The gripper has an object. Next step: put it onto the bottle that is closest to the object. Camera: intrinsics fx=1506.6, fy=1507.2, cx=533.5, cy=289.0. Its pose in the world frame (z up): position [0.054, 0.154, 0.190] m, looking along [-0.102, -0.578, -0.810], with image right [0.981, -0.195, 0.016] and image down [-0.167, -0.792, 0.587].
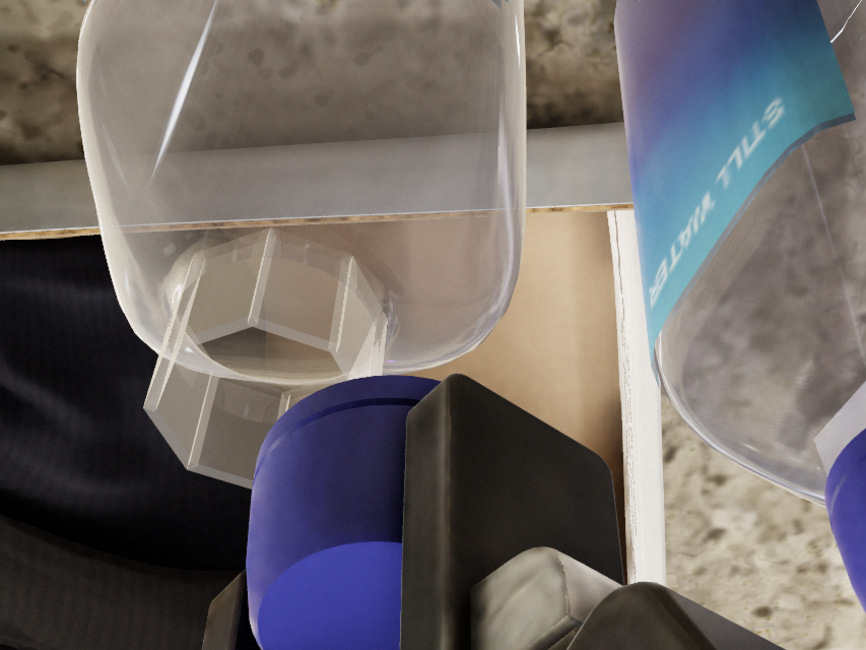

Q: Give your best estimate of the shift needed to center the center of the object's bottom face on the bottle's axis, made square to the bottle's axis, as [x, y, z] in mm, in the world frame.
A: [-15.0, 6.5, 0.0]
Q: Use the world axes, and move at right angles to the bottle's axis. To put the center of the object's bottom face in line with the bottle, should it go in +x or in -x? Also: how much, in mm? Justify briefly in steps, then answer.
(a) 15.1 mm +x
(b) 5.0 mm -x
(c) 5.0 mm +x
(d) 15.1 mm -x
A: Move right ≈ -16.4 mm, along [0.93, -0.37, 0.00]
Move away from the camera ≈ -0.5 mm, along [-0.37, -0.93, 0.00]
x: -16.4 × 0.93 + -0.5 × -0.37 = -15.1 mm
So: d
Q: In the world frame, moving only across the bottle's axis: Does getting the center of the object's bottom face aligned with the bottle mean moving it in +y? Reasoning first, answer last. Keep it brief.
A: Move right ≈ -16.4 mm, along [0.93, -0.37, 0.00]
Move away from the camera ≈ -0.5 mm, along [-0.37, -0.93, 0.00]
y: -16.4 × -0.37 + -0.5 × -0.93 = 6.5 mm
So: yes
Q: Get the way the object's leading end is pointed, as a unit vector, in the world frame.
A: [0.02, 0.00, -1.00]
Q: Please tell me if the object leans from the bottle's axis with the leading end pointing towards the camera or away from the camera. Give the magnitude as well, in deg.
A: 0 deg
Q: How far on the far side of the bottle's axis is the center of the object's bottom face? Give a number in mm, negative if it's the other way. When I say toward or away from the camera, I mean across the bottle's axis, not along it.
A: 0.5
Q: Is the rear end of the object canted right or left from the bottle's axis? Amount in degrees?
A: left, 1 deg
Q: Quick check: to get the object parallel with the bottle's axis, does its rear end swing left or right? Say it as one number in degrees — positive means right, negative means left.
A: 1
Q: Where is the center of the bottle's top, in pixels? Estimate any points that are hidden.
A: [261, 409]
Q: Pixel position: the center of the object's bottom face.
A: [400, 480]
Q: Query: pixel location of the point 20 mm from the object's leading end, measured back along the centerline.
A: [386, 620]
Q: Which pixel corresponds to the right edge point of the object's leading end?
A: [542, 499]
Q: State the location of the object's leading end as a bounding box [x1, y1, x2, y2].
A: [256, 369, 543, 580]
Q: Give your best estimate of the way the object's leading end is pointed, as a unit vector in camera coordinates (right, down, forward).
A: [0.00, -0.59, 0.81]
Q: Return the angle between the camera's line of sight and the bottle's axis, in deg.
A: 41 deg
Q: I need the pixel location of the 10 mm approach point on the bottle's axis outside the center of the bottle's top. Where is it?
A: [249, 469]
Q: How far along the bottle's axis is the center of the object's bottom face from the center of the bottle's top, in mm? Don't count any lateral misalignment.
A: 8.3 mm
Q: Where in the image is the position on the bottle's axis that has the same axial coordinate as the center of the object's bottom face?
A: [251, 459]
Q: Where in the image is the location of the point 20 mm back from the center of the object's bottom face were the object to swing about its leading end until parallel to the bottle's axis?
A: [389, 620]
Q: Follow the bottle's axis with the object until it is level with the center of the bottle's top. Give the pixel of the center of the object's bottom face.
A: [404, 430]
